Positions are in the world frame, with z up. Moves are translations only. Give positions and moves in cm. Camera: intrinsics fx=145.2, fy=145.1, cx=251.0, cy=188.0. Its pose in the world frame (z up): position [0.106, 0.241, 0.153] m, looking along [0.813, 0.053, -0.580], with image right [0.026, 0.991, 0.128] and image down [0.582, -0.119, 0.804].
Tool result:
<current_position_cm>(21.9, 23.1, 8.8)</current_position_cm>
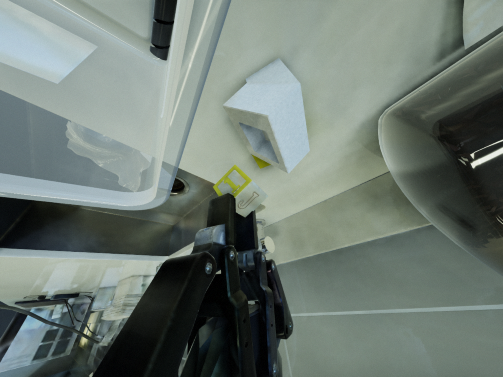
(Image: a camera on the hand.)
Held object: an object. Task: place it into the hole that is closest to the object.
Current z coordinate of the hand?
8.8 cm
